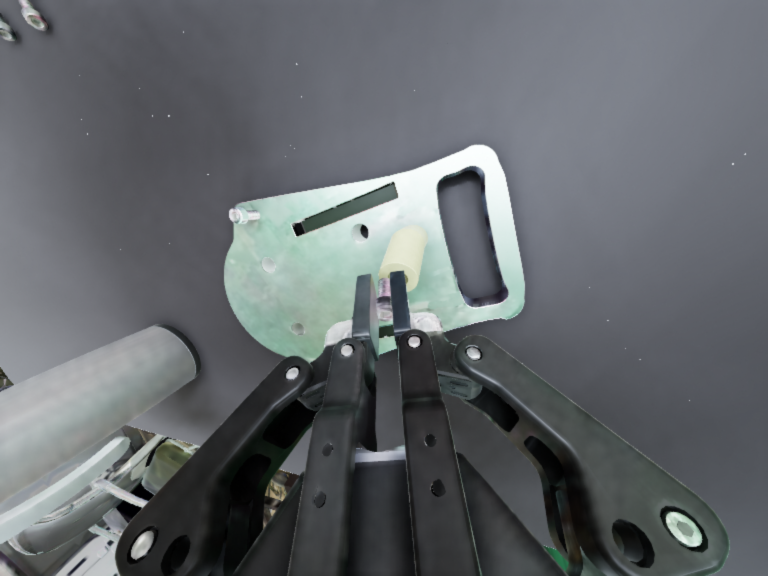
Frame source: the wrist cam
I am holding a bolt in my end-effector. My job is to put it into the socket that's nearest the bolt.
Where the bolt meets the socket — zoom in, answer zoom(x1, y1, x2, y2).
zoom(340, 250, 440, 350)
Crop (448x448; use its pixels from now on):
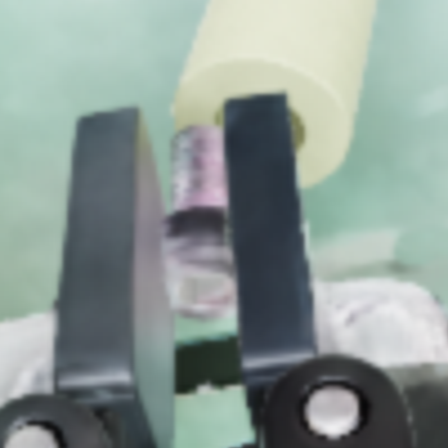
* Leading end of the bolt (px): [201, 146]
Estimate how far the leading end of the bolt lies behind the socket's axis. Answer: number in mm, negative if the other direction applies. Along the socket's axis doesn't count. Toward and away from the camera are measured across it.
+4.0
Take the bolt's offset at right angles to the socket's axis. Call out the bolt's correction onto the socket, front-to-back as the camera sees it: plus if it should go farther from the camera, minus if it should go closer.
-4.0 mm
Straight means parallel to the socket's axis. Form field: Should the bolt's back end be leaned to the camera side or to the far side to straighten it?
The back end should be leaned 4° to the far side.
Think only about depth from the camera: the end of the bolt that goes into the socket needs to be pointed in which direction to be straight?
Toward the camera
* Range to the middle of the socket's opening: 13.1 cm
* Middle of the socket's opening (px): [259, 128]
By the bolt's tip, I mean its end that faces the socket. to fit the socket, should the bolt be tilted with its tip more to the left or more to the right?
right
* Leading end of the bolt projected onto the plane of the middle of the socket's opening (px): [205, 135]
